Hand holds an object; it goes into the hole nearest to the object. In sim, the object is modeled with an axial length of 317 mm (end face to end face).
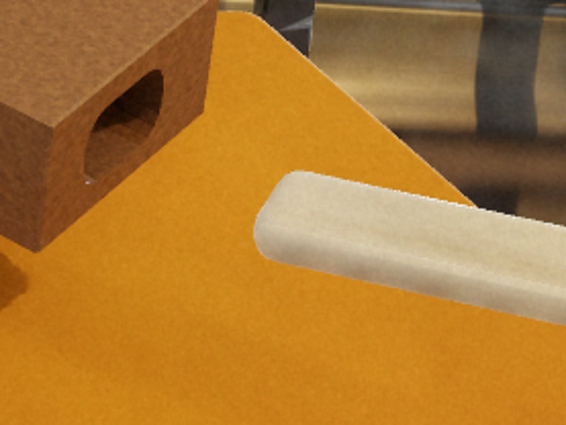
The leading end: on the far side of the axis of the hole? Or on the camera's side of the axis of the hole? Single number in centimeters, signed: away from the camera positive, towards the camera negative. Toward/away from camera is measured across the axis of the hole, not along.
-0.70
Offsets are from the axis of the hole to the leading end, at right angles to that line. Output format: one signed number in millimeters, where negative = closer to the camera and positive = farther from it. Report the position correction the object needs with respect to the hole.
7.0
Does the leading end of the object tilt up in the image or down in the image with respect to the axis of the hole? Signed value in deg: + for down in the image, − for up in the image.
13.0
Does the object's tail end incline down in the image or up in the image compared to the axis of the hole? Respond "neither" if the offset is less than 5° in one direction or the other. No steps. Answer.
up
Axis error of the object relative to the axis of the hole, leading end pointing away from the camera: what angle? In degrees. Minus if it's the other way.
-4.2
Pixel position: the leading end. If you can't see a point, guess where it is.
(265, 210)
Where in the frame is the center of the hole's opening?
(124, 126)
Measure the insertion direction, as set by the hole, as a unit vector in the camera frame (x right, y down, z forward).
[-0.84, -0.41, 0.36]
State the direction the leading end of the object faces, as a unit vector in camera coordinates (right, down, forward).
[-0.94, -0.21, 0.28]
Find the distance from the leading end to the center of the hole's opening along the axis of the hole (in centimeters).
2.75 cm
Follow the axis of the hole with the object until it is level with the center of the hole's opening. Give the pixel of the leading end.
(101, 128)
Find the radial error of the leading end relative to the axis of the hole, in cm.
0.72 cm
